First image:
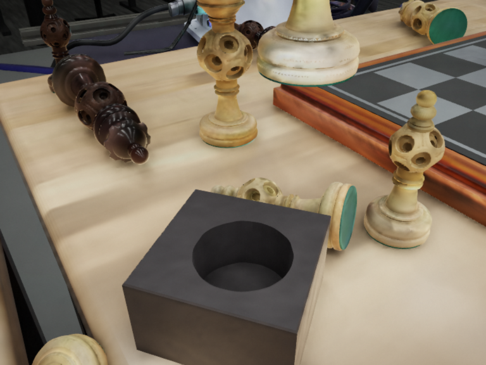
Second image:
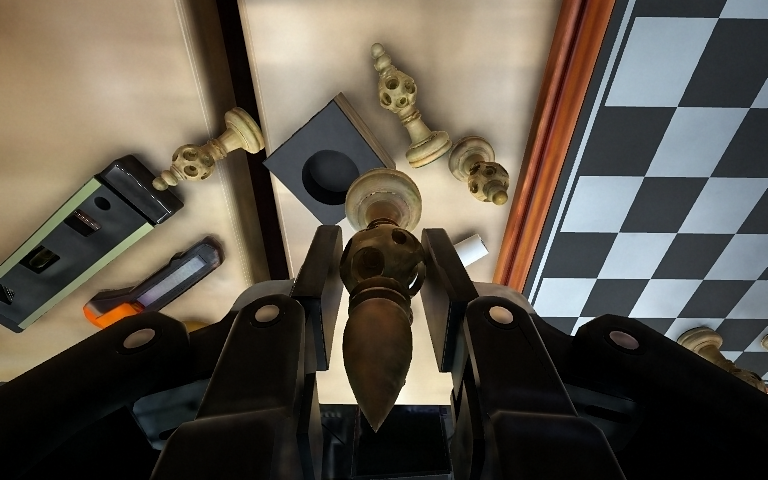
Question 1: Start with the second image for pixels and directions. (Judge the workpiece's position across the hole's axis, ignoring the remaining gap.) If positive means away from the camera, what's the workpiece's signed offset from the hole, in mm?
-17.0 mm
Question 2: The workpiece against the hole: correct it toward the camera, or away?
away
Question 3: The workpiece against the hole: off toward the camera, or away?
toward the camera
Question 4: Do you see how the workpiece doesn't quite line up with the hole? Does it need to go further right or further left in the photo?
It needs to go further left.
